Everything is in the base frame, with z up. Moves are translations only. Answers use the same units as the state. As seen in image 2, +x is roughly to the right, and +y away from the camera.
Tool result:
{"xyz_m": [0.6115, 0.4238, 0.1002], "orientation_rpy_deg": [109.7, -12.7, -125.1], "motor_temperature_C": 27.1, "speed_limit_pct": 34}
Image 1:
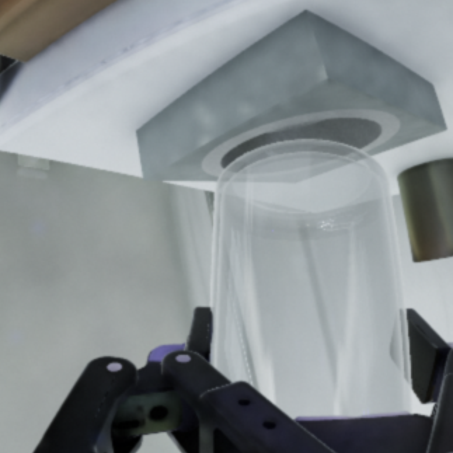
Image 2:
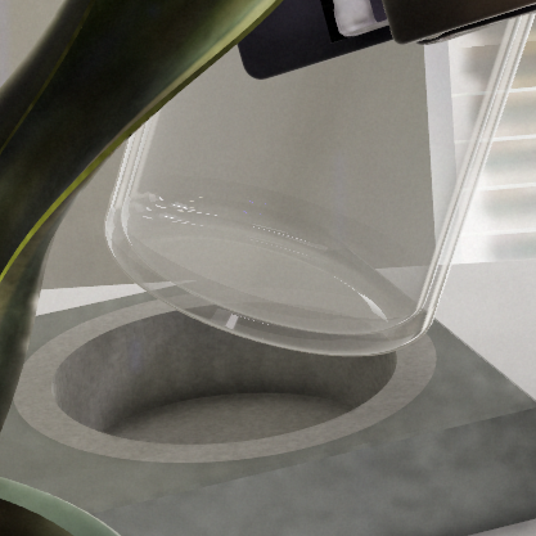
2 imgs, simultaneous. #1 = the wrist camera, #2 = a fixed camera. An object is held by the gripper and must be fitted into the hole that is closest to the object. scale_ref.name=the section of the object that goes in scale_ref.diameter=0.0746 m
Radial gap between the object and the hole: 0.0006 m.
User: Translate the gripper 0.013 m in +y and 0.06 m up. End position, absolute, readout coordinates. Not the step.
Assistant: [0.6115, 0.4368, 0.1602]

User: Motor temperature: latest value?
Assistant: 27.1 C

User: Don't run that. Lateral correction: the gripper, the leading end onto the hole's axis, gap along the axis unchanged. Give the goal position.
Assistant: [0.6016, 0.4239, 0.1002]
